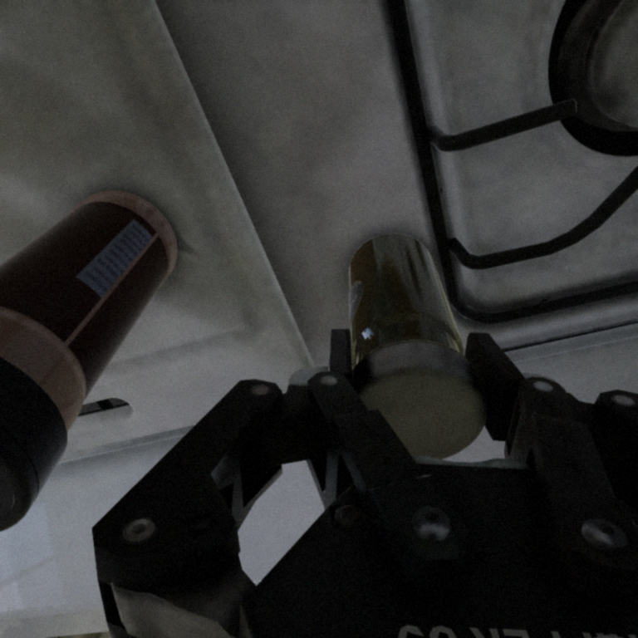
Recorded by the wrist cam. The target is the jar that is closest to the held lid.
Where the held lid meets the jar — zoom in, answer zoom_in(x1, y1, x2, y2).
zoom_in(290, 270, 520, 500)
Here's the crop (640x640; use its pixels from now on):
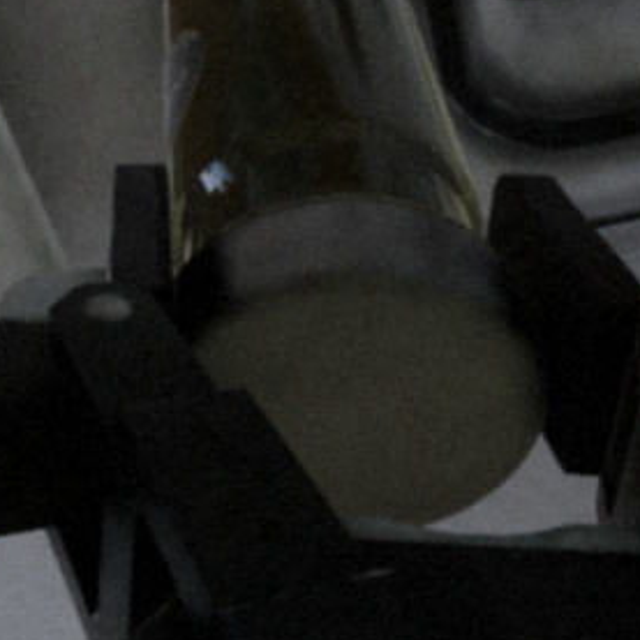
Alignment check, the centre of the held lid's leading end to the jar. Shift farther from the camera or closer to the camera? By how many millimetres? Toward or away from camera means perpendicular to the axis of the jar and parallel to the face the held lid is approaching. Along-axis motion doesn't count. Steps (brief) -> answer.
Leading end at (337, 337), jar at (335, 304)
Gap along the axis ≈ 11.1 mm
Pushed straight on, it lands at (327, 279)
Its miss has a component of 25.6 px closer to the camera
Scale that way ≈ 5.56 px/mm
Offset = 25.6 / 5.56 = 4.6 mm
Answer: Farther, 4.6 mm
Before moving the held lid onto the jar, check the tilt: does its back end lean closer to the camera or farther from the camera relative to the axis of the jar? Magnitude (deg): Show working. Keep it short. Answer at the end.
Leading end at (337, 337)
10 mm back along its center line: (347, 395)
If it were straight, that would be at (347, 396)
The difference has a component of 0.9 px closer to the camera
At about 5.88 px/mm, that's 0.9 / 5.88 = 0.2 mm
Its back end leans asin(0.2 / 10) = 1° that way, so its leading end points farther from the camera
Answer: Closer, 1 degree
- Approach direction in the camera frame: [0.05, -0.57, 0.82]
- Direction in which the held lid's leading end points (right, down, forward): [0.06, -0.56, 0.83]
